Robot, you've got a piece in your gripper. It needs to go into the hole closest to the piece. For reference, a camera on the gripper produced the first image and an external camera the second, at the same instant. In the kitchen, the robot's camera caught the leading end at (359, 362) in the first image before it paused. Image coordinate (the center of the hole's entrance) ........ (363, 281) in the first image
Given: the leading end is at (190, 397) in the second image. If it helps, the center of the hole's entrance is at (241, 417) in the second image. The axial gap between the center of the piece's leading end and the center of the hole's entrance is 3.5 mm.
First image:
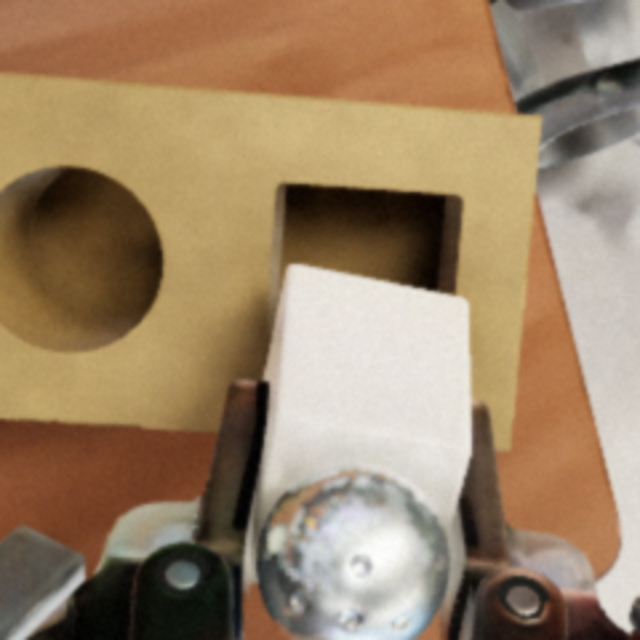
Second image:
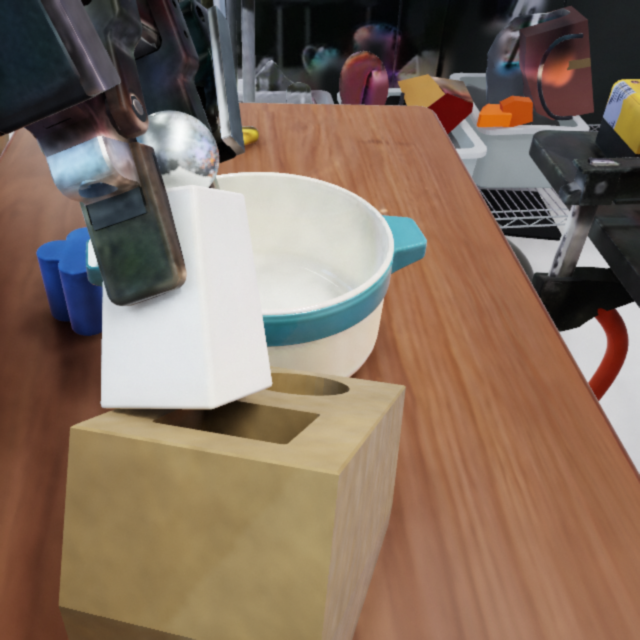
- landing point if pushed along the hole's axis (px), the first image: (359, 358)
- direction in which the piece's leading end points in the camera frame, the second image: [0.07, 1.00, 0.06]
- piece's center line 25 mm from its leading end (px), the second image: (183, 309)
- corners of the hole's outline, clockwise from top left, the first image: (276, 181), (464, 195), (448, 379), (263, 367)

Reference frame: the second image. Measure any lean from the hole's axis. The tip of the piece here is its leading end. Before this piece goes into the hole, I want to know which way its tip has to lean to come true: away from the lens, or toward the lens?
Away from the lens

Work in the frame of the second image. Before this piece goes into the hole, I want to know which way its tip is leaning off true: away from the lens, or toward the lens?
Toward the lens
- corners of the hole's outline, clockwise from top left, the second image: (149, 421), (206, 396), (321, 414), (286, 445)
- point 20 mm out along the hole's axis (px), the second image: (248, 347)
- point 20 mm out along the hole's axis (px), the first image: (364, 299)

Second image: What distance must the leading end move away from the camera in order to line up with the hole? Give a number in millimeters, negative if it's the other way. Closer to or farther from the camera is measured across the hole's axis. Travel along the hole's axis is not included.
-5.2

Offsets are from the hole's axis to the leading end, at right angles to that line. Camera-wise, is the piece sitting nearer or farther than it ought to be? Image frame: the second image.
farther

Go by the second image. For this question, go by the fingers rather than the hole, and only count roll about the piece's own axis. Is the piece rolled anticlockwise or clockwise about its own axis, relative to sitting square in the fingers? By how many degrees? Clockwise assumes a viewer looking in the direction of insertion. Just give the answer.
clockwise, 7°

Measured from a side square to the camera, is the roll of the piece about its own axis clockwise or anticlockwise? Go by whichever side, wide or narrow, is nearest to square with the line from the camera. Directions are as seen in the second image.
clockwise
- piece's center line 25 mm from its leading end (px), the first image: (358, 419)

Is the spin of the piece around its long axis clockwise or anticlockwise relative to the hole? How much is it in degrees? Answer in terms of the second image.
clockwise, 8°

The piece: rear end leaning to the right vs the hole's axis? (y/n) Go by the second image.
no

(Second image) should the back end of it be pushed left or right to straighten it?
right
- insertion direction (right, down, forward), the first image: [-0.04, -0.11, 0.99]
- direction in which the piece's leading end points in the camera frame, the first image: [-0.02, -0.28, 0.96]
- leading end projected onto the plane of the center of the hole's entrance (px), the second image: (189, 409)

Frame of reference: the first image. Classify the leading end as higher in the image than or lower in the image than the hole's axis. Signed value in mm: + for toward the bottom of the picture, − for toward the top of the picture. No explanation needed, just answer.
15.5
